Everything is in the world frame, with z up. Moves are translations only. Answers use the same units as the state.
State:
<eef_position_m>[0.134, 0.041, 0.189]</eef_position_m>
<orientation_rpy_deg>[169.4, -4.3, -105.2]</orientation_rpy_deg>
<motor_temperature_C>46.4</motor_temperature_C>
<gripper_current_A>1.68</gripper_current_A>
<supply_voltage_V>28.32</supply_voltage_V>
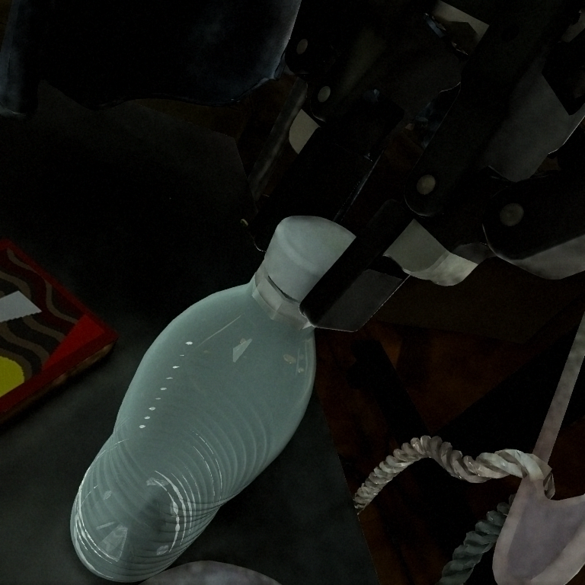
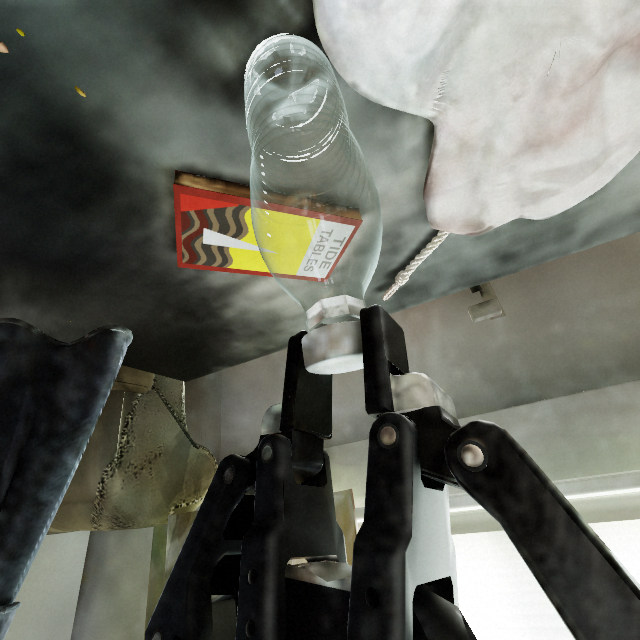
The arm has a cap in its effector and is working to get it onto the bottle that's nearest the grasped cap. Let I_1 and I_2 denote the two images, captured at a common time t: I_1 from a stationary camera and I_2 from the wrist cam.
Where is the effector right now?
[0.134, 0.041, 0.189]
